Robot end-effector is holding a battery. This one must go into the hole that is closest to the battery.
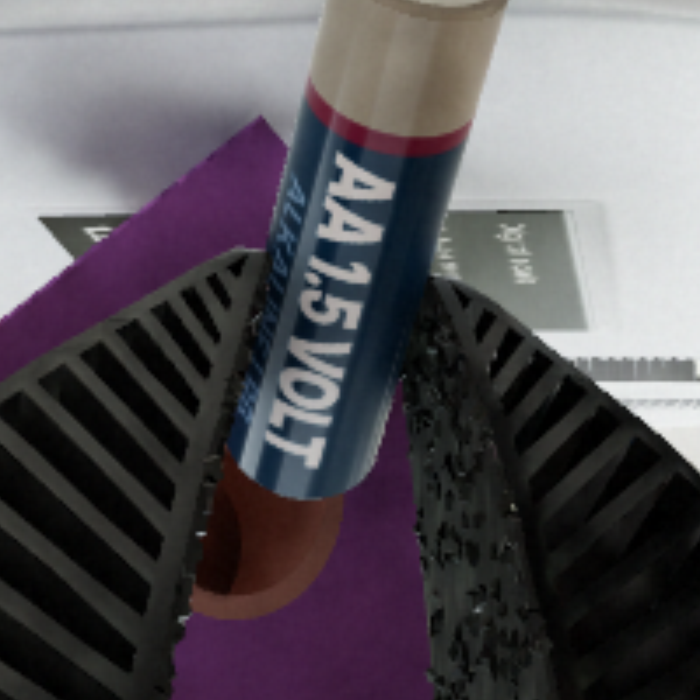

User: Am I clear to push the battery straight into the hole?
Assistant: No. Tilt the battery's rear end 6.1° right and 29.2° down in the image, pivoting on its leading end. Then push it straight in.
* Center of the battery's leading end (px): [299, 438]
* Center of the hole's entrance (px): [238, 489]
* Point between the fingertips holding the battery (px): [347, 235]
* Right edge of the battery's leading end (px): [375, 439]
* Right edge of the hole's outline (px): [326, 497]
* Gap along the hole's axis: 20.0 mm
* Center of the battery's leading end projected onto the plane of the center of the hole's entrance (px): [236, 486]
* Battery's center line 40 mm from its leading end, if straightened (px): [481, 298]
